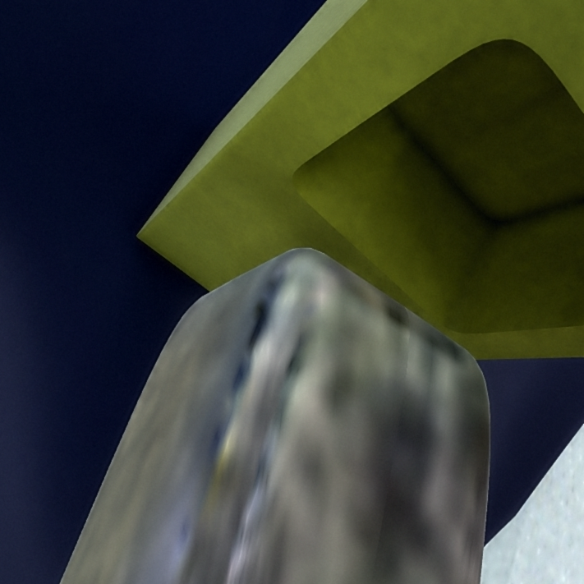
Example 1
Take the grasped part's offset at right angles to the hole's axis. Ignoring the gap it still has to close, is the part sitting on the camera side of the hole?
No
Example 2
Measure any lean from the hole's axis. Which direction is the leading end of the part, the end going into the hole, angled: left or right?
left
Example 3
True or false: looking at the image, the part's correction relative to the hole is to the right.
True
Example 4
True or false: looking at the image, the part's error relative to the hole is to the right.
False
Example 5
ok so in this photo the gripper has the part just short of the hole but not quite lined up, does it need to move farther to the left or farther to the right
farther to the right
